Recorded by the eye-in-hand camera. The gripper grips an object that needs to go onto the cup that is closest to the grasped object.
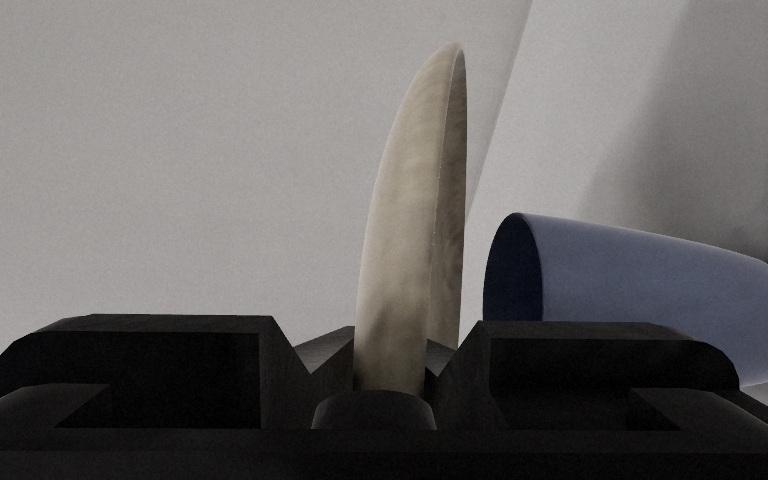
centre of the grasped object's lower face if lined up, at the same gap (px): (450, 297)
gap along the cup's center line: 24.8 mm
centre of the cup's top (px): (506, 301)
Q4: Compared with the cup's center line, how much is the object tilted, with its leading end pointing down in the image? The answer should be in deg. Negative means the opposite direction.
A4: 0.6
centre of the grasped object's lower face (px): (453, 304)
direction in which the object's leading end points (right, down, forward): [0.97, 0.05, -0.22]
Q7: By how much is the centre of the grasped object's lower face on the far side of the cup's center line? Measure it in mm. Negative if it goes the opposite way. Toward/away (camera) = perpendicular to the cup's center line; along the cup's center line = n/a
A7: -8.8
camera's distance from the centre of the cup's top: 18.7 cm
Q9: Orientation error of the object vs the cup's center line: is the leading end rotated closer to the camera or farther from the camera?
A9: closer
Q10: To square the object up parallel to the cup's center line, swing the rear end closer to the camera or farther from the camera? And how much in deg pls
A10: 14.1° closer
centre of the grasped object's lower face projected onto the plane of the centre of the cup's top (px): (513, 309)
